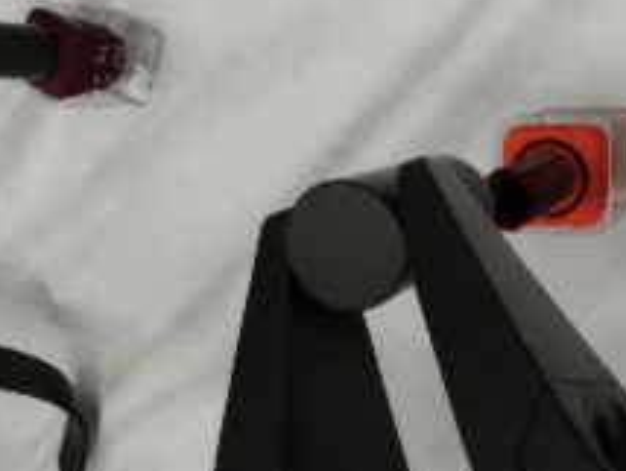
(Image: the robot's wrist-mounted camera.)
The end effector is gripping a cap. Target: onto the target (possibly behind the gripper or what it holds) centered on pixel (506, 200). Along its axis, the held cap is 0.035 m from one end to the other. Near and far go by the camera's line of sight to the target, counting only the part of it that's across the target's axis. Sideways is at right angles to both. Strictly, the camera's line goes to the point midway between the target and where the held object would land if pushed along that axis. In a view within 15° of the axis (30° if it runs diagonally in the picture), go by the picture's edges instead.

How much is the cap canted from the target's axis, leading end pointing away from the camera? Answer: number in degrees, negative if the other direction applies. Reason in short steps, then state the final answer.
Leading end at (443, 206)
30 mm back along its center line: (358, 240)
If it were straight, that would be at (357, 241)
The difference has a component of 1.4 px nearer to the camera
At about 6.94 px/mm, that's 1.4 / 6.94 = 0.2 mm
Its rear end leans asin(0.2 / 30) = 0° that way
Answer: 0
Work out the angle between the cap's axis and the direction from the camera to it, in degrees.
23
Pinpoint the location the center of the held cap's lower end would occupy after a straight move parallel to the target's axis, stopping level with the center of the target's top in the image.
(505, 180)
